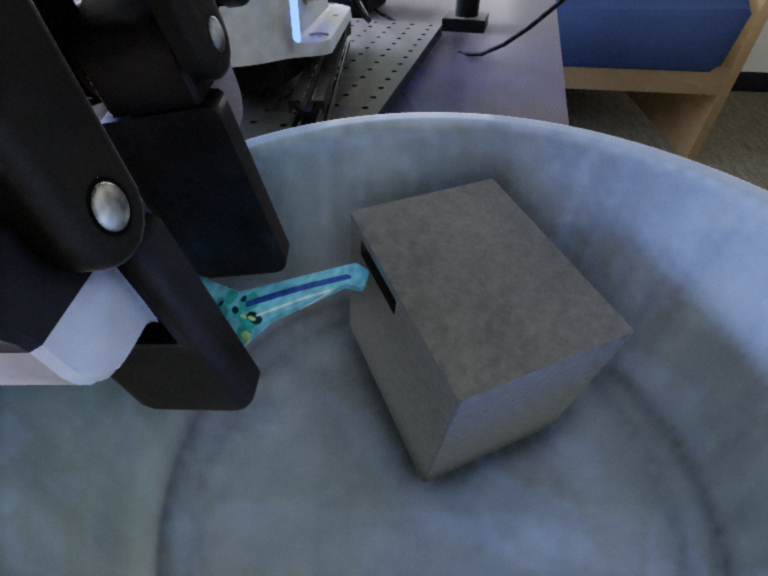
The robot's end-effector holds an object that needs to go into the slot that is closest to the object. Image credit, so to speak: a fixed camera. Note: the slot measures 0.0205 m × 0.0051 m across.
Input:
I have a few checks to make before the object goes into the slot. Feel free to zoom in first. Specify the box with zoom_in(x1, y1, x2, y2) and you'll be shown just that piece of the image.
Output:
zoom_in(180, 190, 420, 430)
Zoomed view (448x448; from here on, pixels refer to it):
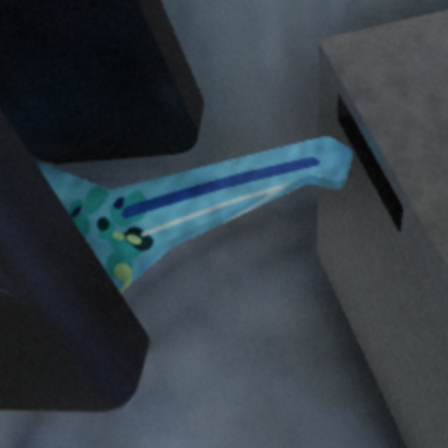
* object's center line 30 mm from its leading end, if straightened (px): (110, 218)
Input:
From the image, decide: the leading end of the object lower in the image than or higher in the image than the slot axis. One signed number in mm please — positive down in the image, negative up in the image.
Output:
-1.6
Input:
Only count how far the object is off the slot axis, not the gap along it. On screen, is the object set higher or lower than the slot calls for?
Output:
higher
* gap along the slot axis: 1.4 mm
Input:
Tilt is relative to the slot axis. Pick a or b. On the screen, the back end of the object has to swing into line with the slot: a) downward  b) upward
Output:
b
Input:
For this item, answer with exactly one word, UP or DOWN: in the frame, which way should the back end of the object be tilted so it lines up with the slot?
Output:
UP
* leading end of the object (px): (350, 151)
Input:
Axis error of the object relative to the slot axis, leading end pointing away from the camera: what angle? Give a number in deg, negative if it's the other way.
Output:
7
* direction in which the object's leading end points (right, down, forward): [0.86, -0.30, 0.42]
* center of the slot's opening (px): (367, 160)
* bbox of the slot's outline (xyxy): [337, 91, 403, 233]
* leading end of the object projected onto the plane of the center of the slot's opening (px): (360, 148)
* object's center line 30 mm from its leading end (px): (115, 227)
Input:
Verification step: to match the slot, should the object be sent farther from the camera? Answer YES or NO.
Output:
NO
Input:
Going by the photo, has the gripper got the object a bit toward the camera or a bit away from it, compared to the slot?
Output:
A bit away from the camera, 1.7 mm.
